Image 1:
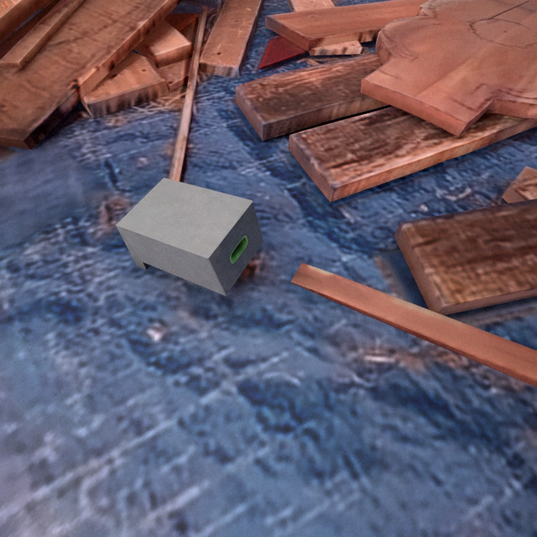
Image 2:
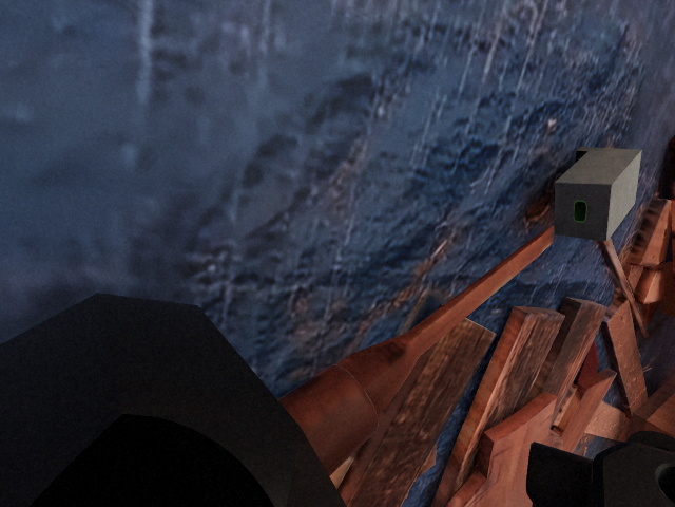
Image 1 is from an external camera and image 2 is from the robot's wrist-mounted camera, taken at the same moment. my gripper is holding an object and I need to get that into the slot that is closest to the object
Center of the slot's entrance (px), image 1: (239, 249)
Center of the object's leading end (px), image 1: (296, 272)
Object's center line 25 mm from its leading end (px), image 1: (356, 297)
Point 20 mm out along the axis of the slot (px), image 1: (280, 263)
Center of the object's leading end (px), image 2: (552, 233)
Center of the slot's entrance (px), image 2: (580, 211)
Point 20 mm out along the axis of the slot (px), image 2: (565, 227)
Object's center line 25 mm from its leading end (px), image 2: (523, 256)
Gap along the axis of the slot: 26.4 mm
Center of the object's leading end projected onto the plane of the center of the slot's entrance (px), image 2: (572, 211)
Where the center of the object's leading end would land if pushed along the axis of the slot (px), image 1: (241, 253)

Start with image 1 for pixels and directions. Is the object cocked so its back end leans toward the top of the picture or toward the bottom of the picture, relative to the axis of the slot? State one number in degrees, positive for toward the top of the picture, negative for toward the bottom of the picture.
-4

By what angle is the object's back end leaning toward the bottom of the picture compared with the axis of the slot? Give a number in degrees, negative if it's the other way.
4

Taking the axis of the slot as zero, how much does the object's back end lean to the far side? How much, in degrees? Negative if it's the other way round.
7

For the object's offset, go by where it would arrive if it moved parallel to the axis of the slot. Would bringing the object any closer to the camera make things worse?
No

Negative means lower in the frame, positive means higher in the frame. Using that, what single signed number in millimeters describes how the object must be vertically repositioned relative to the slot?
+1.3 mm

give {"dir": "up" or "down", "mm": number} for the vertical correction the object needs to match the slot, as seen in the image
{"dir": "up", "mm": 1.3}

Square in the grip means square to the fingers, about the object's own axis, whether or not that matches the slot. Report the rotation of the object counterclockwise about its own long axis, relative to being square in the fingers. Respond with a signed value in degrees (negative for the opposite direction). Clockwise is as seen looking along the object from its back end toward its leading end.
0

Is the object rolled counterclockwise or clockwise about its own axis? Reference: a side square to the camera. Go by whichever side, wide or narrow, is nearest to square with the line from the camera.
Clockwise

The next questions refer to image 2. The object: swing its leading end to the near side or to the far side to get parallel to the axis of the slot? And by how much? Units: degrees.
5° to the far side

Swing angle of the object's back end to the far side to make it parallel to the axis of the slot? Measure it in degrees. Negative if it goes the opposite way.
-5
